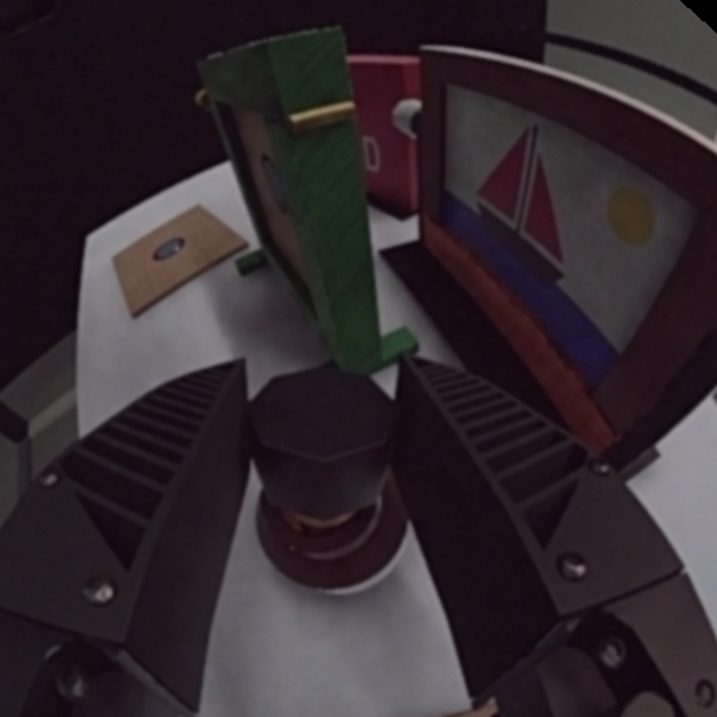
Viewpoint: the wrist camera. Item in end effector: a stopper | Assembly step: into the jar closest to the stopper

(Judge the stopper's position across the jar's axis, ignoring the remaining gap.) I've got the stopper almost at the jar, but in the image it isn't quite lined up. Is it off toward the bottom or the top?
bottom
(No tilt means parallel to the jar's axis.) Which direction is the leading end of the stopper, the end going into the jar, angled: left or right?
left
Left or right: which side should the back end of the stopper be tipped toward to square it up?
Left
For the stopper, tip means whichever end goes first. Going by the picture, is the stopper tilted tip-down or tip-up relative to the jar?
tip-down
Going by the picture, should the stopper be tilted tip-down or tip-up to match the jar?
tip-up
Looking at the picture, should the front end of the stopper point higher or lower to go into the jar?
higher
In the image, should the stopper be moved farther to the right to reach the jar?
No
